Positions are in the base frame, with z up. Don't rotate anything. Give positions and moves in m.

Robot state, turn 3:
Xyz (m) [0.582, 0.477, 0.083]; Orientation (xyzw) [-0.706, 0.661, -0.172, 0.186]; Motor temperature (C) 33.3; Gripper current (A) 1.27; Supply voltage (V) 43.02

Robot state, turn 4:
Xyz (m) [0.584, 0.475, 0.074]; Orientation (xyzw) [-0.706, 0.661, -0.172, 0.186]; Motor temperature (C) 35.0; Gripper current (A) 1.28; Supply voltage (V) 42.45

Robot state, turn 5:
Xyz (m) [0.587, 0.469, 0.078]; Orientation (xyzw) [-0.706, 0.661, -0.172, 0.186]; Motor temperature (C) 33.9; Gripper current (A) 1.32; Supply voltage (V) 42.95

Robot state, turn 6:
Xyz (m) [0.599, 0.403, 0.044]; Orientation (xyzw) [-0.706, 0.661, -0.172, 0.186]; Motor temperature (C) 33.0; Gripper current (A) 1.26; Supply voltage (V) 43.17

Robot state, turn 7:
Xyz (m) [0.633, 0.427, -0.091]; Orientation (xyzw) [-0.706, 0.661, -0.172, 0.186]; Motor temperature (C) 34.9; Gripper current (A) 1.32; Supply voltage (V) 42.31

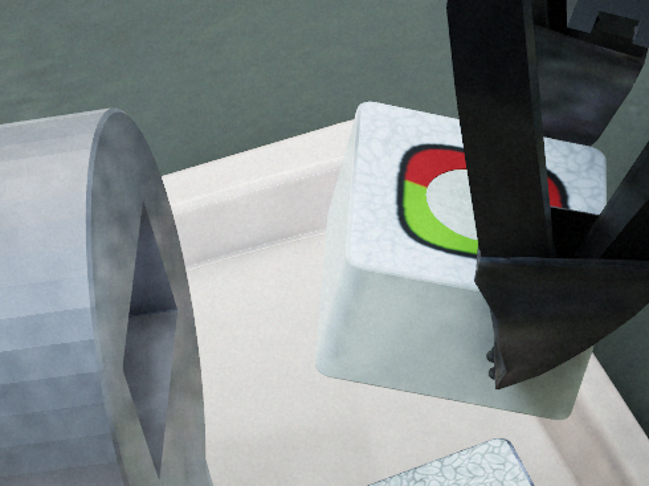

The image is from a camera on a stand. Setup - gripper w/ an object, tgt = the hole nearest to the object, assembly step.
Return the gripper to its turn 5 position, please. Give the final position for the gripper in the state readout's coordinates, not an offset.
[0.587, 0.469, 0.078]
